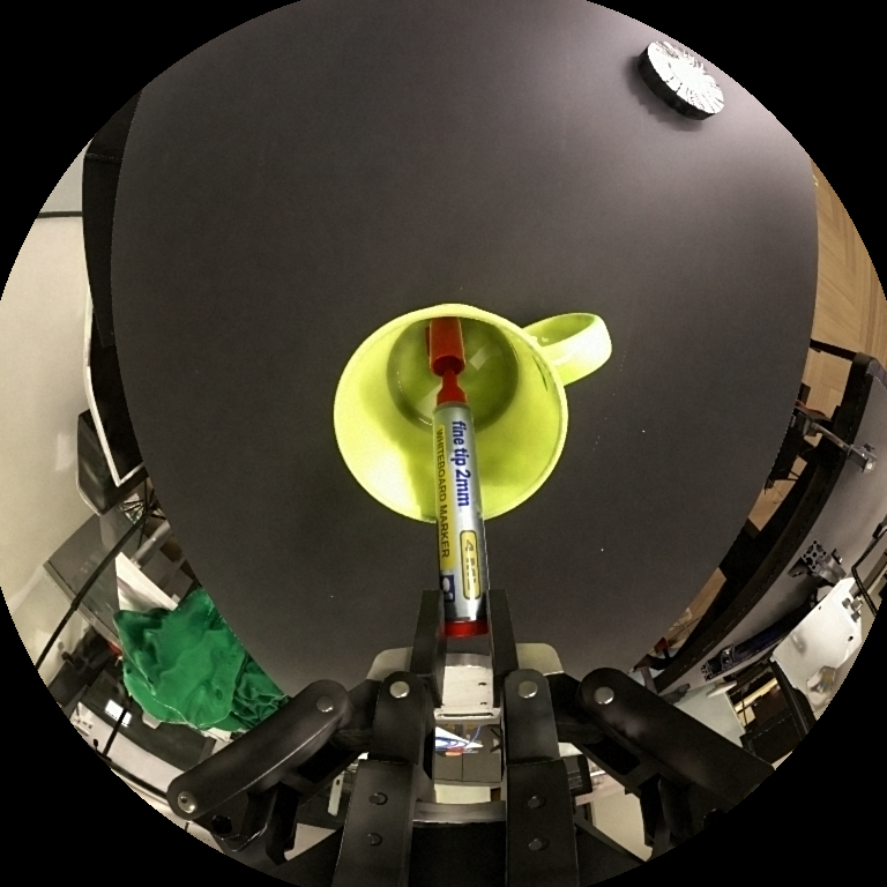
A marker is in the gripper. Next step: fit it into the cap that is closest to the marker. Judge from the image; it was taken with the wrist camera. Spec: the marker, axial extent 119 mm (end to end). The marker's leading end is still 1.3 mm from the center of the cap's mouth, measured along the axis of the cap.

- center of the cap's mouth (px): (447, 366)
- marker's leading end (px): (448, 368)
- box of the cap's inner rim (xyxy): [432, 356, 462, 376]
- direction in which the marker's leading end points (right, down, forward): [-0.05, -0.87, 0.48]
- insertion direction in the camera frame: [-0.04, -0.88, 0.48]
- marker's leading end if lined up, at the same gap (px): (447, 368)
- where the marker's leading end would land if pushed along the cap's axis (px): (448, 366)
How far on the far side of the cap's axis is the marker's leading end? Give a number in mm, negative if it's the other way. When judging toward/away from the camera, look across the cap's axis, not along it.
0.2
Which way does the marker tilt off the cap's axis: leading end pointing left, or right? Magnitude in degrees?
left, 0.7°
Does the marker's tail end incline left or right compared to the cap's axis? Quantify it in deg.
right, 0.7°
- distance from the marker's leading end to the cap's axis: 0.5 mm
